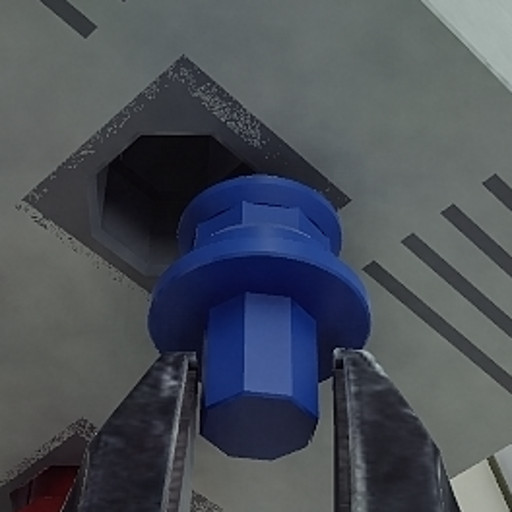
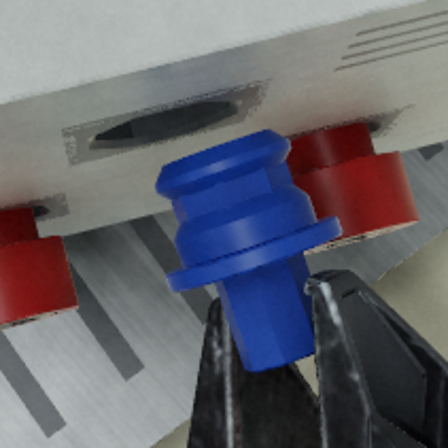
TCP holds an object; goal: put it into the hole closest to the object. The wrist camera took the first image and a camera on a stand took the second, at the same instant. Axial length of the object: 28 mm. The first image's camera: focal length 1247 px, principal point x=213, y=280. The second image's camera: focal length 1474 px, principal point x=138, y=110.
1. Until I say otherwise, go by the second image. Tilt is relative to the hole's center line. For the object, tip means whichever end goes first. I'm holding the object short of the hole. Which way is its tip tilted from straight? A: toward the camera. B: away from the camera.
A

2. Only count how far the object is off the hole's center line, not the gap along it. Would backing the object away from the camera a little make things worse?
No

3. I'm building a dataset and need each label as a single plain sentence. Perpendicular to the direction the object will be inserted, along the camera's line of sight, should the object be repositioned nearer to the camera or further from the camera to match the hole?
It should be repositioned further from the camera.

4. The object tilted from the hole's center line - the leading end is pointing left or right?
left

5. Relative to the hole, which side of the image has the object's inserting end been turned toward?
Left

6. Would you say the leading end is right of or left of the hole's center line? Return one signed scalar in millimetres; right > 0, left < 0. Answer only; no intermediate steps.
5.9

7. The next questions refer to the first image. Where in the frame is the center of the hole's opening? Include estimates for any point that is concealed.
x=177, y=204

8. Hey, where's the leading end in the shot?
x=259, y=222

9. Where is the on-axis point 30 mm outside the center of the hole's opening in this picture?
x=166, y=386

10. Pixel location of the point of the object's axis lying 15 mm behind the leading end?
x=259, y=325

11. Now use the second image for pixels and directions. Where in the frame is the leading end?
x=216, y=147

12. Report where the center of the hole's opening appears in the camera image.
x=163, y=123

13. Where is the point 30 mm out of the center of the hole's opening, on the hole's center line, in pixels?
x=220, y=345

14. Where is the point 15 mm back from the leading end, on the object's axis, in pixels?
x=255, y=259

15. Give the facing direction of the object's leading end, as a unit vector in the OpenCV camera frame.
[-0.33, -0.94, 0.07]

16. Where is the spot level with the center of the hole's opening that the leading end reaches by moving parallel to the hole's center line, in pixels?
x=203, y=102

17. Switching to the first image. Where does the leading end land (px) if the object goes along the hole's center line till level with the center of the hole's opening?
x=258, y=190

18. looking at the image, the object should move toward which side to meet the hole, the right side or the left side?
the left side
